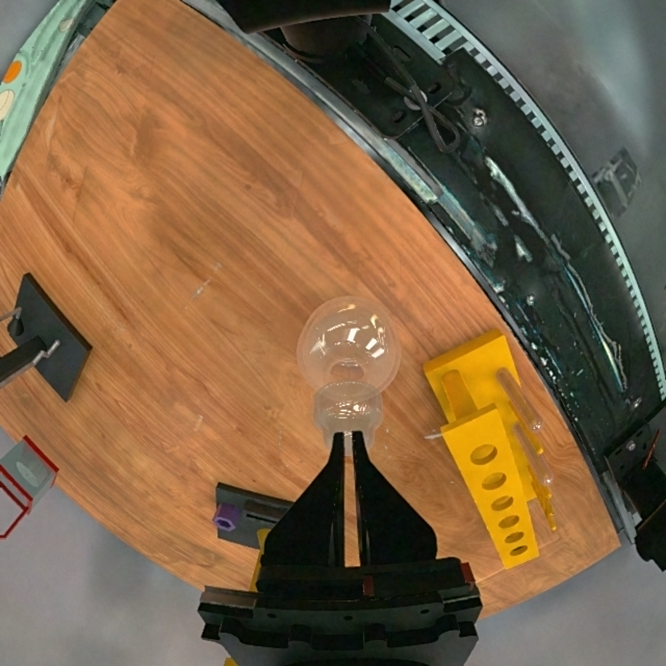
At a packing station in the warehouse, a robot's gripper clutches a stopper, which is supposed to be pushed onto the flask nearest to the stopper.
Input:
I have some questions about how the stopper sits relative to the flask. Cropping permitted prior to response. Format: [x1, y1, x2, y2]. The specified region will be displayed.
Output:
[290, 330, 460, 500]
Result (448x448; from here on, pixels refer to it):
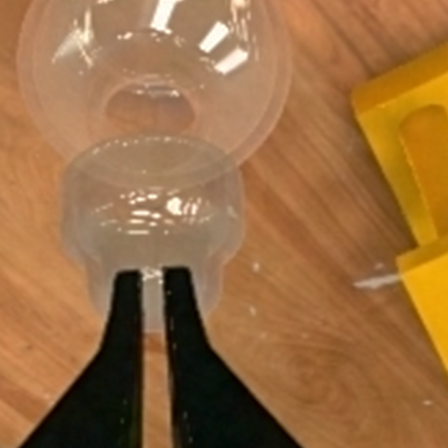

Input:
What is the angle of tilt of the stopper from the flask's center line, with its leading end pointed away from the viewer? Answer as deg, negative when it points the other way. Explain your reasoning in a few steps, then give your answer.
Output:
Leading end at (150, 185)
30 mm back along its center line: (156, 311)
If it were straight, that would be at (143, 273)
The difference has a component of 43.9 px away from the viewer
At about 3.97 px/mm, that's 43.9 / 3.97 = 11.1 mm
Its tail end leans asin(11.1 / 30) = 22° that way, so its leading end points toward the viewer
Answer: -22

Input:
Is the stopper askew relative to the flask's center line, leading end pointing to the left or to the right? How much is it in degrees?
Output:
6° left

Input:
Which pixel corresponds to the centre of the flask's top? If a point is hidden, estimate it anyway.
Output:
(148, 125)

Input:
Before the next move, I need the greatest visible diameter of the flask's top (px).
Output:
122

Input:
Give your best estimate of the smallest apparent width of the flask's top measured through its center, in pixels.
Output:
105

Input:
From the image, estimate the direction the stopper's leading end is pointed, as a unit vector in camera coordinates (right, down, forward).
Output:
[-0.01, -0.70, 0.72]

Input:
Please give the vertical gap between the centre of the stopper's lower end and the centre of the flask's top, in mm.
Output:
26.4

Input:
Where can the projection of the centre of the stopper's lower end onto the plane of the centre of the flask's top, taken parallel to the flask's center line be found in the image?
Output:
(155, 124)
